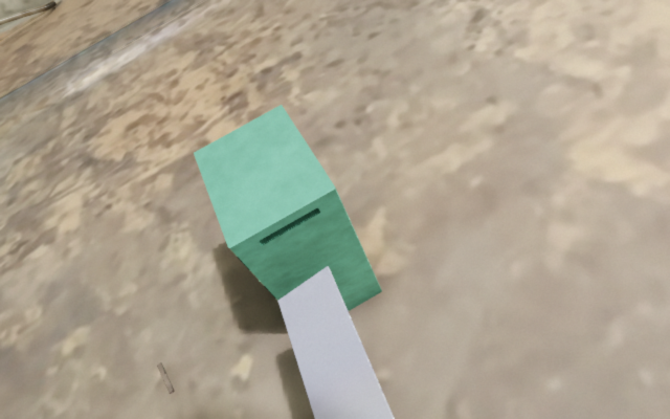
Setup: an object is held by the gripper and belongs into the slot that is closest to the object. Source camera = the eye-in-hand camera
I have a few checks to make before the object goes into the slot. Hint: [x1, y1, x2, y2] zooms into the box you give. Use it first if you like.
[160, 129, 450, 419]
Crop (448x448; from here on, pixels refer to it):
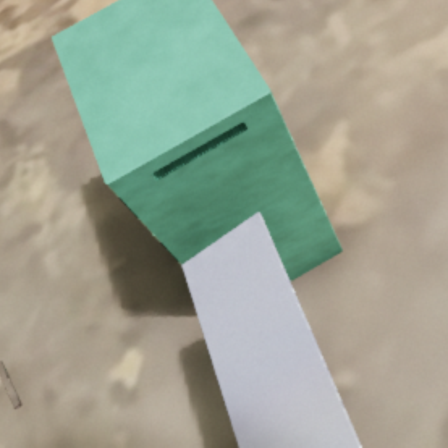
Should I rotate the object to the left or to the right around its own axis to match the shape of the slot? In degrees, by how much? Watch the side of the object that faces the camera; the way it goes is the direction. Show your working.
Across its leading end, its midline runs from (183, 265) to (259, 213)
Matched to the slot, that would run from (177, 261) to (263, 218)
So it's rolled about 14° to the left
Final answer: 14° right
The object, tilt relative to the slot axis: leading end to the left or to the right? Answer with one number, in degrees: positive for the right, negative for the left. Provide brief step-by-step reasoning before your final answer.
Leading end at (220, 239)
30 mm back along its center line: (271, 375)
If it were straight, that would be at (284, 371)
The difference has a component of 13.4 px to the left
At about 5.82 px/mm, that's 13.4 / 5.82 = 2.3 mm
Its tail end leans asin(2.3 / 30) = 4° that way, so its leading end points to the right
Final answer: +4
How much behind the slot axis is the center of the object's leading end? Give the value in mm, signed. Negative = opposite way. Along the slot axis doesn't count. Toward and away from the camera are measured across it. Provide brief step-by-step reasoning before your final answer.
Leading end at (220, 239), slot at (199, 151)
Gap along the axis ≈ 14.5 mm
Pushed straight in, it lands at (195, 187)
Its miss has a component of 30.7 px away from the viewer
Scale that way ≈ 2.95 px/mm
Offset = 30.7 / 2.95 = 10.4 mm
Final answer: +10.4
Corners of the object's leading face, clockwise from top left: (181, 264), (257, 212), (260, 214), (184, 266)
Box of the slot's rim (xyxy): [150, 121, 248, 181]
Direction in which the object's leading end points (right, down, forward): [-0.34, -0.68, 0.65]
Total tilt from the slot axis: 5°
